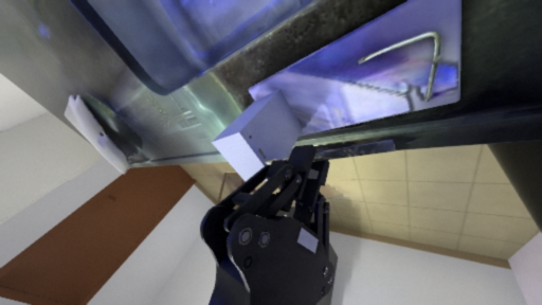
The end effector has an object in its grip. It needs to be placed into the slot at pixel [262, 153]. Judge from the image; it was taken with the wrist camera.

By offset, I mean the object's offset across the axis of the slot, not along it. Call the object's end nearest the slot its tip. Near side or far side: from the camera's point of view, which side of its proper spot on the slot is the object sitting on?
Far side
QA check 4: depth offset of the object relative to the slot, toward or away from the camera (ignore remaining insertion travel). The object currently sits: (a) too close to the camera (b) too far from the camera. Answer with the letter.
b
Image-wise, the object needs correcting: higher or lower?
Higher
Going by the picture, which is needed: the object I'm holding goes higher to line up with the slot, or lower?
higher
